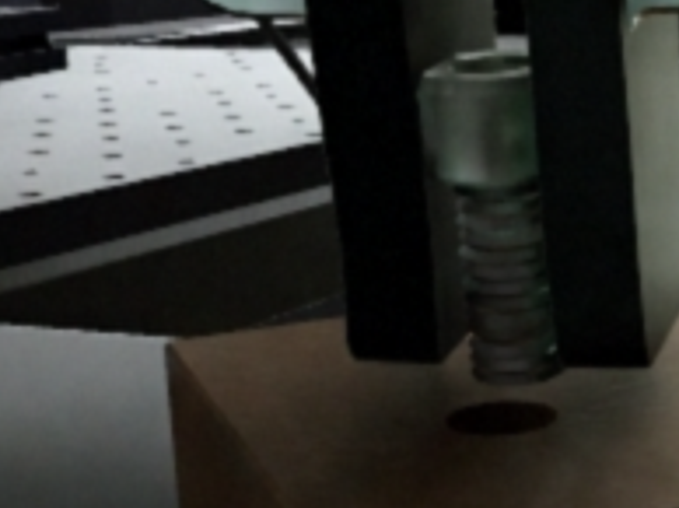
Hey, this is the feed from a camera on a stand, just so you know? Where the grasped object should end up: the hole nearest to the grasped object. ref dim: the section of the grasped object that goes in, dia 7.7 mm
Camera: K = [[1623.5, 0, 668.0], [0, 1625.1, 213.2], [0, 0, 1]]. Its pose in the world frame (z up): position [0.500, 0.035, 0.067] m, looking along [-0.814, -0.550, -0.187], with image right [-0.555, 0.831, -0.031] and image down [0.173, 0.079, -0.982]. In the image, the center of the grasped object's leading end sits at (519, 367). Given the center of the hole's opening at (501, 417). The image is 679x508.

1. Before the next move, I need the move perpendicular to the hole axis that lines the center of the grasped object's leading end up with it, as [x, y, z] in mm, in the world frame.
[4.6, 1.7, 0.0]

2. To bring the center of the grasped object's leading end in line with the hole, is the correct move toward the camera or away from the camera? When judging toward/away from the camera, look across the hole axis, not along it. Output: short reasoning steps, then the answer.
Leading end at (519, 367), hole at (501, 417)
Gap along the axis ≈ 2.6 mm
Pushed straight in, it lands at (521, 398)
Its miss has a component of 17.6 px away from the camera
Scale that way ≈ 3.79 px/mm
Offset = 17.6 / 3.79 = 4.6 mm
So: Toward

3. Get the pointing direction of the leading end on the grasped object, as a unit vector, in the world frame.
[-0.11, -0.04, -0.99]

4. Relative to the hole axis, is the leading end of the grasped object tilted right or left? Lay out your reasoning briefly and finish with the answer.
Leading end at (519, 367)
20 mm back along its center line: (497, 125)
If it were straight, that would be at (507, 120)
The difference has a component of 10.0 px left
At about 12.97 px/mm, that's 10.0 / 12.97 = 0.8 mm
Its top leans asin(0.8 / 20) = 2° that way, so its leading end points right
So: Right

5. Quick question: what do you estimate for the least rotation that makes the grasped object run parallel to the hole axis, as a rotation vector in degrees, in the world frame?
[2, -6, 0]

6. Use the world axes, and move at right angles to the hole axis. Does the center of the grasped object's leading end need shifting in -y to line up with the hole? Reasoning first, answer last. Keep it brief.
Move right ≈ -1.6 mm, along [-0.64, 0.77, 0.00]
Move away from the camera ≈ -4.6 mm, along [-0.77, -0.64, 0.00]
y: -1.6 × 0.77 + -4.6 × -0.64 = 1.7 mm
So: No

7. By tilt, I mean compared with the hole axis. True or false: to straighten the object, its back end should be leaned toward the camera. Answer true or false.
false
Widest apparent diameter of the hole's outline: 113 px
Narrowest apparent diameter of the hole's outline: 34 px
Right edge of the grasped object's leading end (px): (568, 362)
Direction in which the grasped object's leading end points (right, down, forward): [0.06, 0.95, 0.29]
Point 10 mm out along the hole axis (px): (495, 292)
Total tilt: 6°
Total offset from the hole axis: 4.9 mm
